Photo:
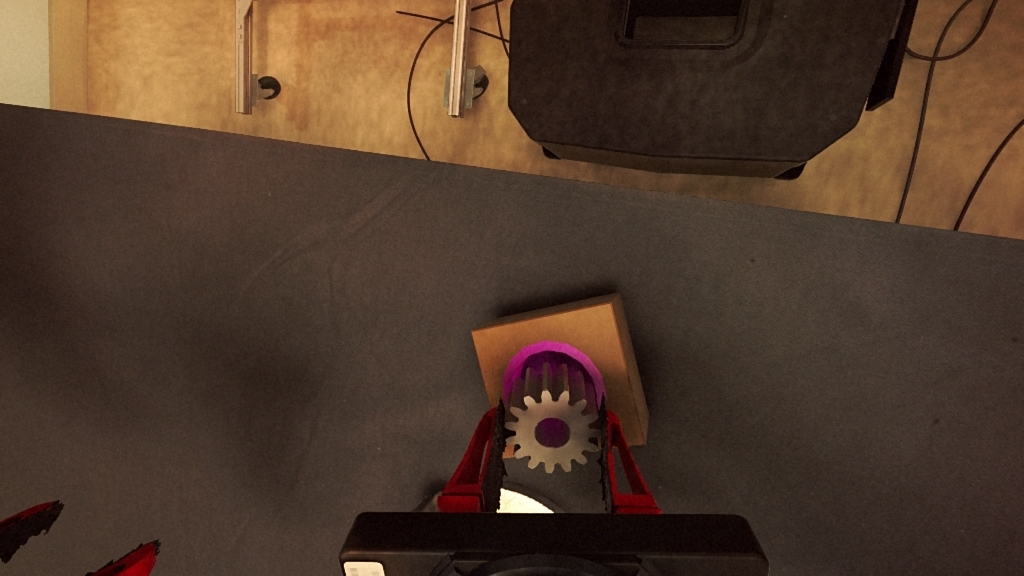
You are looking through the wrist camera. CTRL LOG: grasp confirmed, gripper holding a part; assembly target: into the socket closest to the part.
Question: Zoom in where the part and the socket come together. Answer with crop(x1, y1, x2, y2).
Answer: crop(430, 310, 630, 510)
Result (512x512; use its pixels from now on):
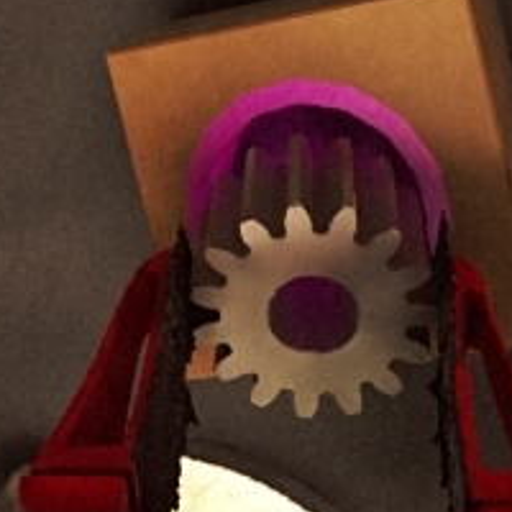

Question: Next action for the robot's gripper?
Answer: Tilt the part's rear end 14° to the left and 11° toward the top of the picture, pivoting on its leading end. Move the part 2 mm to the left. Then guide it straight in.

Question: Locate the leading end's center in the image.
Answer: (312, 233)

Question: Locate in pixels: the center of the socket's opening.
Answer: (313, 213)

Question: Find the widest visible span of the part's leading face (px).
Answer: 226 px

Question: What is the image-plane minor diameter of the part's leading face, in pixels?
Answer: 194 px

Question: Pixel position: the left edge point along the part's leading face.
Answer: (200, 235)

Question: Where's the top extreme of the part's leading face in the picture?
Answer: (313, 132)

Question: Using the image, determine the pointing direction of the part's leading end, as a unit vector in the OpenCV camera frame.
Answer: [0.08, -0.30, 0.95]

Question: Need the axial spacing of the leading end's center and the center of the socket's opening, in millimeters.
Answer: 10 mm

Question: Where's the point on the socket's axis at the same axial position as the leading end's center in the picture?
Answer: (300, 230)

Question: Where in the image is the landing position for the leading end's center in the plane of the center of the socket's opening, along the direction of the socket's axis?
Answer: (325, 216)

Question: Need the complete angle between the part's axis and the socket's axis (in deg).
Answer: 18°
